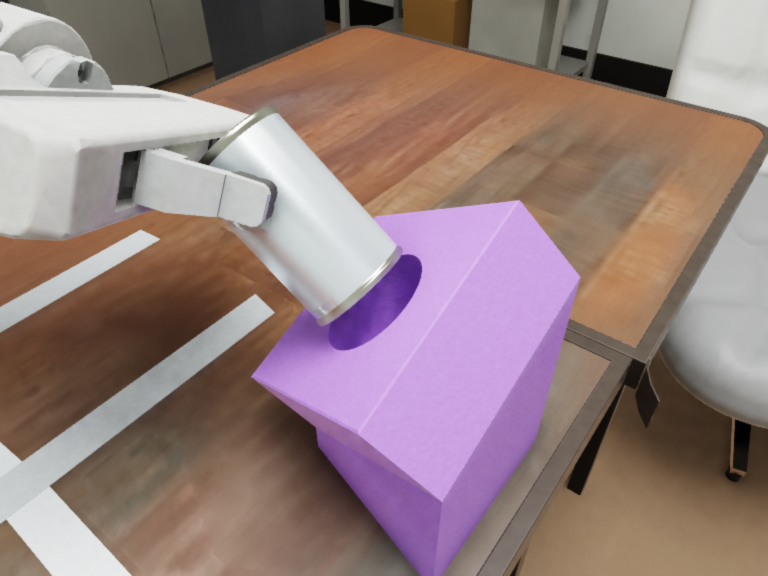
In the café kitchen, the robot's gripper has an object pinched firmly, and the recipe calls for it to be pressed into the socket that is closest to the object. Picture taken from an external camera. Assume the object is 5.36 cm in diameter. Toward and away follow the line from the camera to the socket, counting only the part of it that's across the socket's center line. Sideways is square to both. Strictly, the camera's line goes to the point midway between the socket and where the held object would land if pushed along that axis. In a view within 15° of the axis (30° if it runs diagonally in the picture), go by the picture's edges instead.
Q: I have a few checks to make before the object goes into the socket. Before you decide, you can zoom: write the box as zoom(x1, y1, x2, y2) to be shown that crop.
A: zoom(200, 40, 510, 350)
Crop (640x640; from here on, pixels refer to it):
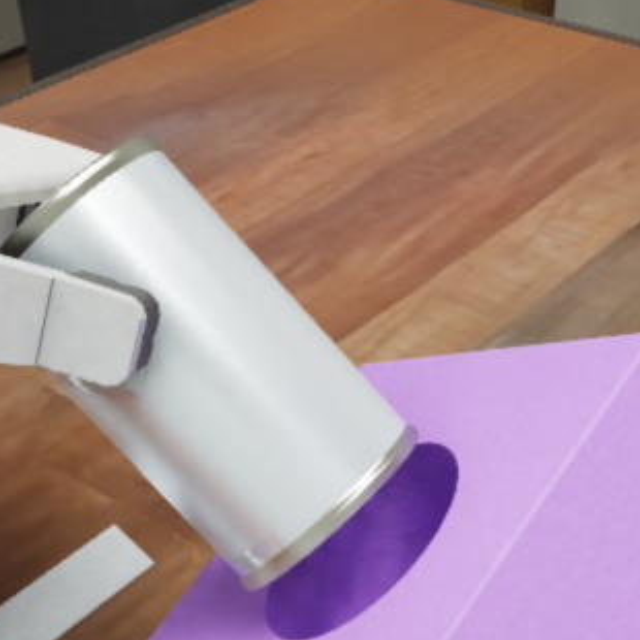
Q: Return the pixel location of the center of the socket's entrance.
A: (358, 538)
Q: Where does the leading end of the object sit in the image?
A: (334, 511)
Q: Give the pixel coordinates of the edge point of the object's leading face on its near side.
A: (347, 520)
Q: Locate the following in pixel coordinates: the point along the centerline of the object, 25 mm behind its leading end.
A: (260, 431)
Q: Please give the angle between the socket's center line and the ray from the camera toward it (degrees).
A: 65
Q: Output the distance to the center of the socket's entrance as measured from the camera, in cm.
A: 28.7 cm
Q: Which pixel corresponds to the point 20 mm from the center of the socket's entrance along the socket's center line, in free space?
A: (300, 482)
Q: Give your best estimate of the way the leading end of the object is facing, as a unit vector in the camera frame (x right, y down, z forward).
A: [0.67, 0.73, 0.15]
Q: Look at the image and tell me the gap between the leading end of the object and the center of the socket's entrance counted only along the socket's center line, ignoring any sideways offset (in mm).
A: 7.9
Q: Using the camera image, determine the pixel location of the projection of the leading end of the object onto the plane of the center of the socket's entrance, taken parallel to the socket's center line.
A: (356, 533)
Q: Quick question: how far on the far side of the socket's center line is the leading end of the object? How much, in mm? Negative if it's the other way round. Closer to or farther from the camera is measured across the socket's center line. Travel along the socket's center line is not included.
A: +2.6
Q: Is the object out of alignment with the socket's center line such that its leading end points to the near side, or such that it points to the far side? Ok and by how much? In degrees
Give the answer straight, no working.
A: 16 degrees to the near side
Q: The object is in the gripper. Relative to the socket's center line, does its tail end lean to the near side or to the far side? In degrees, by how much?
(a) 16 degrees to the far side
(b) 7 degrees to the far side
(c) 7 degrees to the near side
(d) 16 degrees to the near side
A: a
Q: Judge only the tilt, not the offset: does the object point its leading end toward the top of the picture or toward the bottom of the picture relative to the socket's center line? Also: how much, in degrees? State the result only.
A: 3 degrees down
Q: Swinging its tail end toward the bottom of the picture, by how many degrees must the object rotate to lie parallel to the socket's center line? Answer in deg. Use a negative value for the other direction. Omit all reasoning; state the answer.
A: +3
